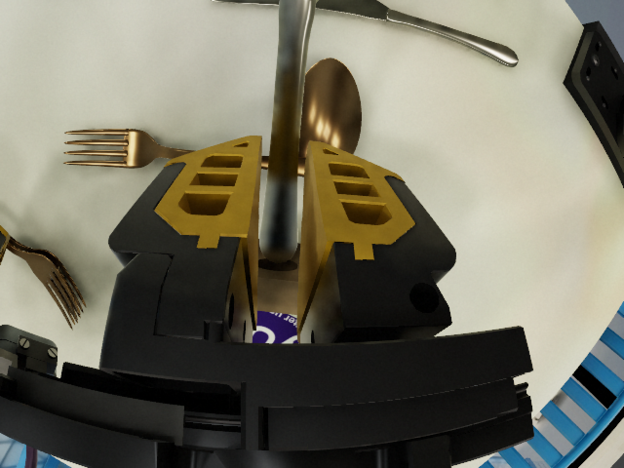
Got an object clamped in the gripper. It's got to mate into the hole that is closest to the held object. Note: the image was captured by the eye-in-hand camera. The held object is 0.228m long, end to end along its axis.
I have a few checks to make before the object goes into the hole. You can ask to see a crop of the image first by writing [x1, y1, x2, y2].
[210, 140, 360, 290]
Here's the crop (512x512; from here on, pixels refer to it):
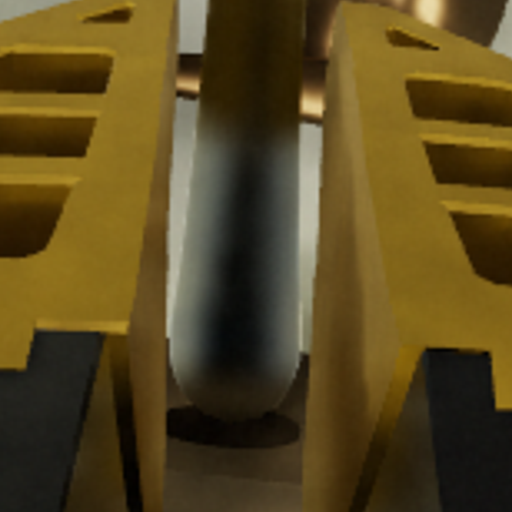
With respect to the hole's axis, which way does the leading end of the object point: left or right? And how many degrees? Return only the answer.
0°
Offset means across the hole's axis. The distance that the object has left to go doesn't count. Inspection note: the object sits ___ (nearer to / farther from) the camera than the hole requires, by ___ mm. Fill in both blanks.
Farther from, 1.8 mm
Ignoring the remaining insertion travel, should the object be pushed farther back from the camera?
No.
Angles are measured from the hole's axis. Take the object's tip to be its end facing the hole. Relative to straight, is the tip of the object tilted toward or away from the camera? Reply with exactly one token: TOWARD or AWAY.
AWAY
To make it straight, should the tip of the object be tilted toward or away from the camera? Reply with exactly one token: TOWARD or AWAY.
TOWARD
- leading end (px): [230, 411]
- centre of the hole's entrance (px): [229, 426]
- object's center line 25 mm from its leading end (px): [240, 278]
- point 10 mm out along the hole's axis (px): [232, 375]
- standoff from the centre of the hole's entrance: 1.0 mm
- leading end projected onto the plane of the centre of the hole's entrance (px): [230, 416]
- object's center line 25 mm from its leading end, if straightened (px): [240, 273]
